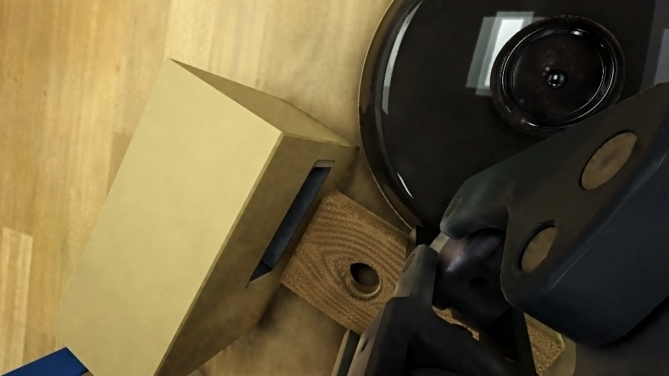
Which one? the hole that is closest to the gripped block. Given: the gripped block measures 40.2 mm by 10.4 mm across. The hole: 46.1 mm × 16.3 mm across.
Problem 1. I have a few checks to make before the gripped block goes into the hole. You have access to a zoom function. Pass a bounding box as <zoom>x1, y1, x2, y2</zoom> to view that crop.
<zoom>240, 120, 450, 330</zoom>
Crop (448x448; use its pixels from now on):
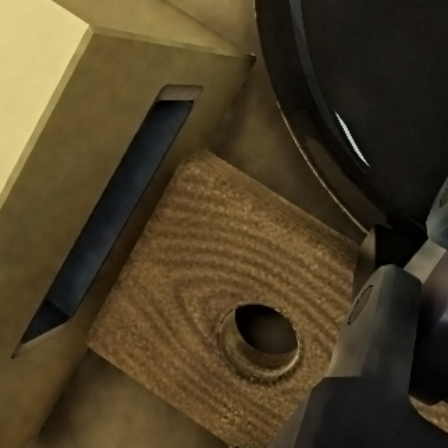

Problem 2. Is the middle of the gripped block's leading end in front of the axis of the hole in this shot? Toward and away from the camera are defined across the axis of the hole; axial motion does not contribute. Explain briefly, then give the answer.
Leading end at [140, 245], hole at [109, 220]
Gap along the axis ≈ 3.8 mm
Pushed straight in, it lands at [123, 233]
Its miss has a component of 19.0 px away from the viewer
Scale that way ≈ 1.69 px/mm
Offset = 19.0 / 1.69 = 11.2 mm
Final answer: no

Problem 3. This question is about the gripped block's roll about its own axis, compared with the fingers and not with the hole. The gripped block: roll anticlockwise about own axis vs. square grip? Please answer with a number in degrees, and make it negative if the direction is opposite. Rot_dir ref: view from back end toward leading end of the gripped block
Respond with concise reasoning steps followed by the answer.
Across its leading end, its midline runs from [92, 332] to [191, 150]
Square in the fingers, that would run from [89, 335] to [194, 149]
So it's rolled about 5° anticlockwise
Final answer: 5

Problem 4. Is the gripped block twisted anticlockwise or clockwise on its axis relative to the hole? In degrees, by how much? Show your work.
Across its leading end, its midline runs from [92, 332] to [191, 150]
Matched to the hole, that would run from [88, 336] to [195, 149]
So it's rolled about 6° anticlockwise
Final answer: anticlockwise, 6 degrees

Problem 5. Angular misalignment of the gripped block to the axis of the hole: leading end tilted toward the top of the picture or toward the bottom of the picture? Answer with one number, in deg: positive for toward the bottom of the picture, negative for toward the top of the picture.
3

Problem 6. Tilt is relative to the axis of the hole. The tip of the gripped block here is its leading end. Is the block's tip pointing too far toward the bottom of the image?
Yes

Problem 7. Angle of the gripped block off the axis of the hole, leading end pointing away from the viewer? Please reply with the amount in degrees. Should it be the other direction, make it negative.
-5

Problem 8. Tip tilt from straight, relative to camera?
5° toward the camera.

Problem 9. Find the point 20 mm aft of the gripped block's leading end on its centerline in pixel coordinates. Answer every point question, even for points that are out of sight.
[236, 309]

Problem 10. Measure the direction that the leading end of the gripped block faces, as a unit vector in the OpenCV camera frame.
[-0.84, -0.52, 0.17]

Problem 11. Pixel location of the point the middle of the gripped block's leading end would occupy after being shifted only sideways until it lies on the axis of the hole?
[127, 233]
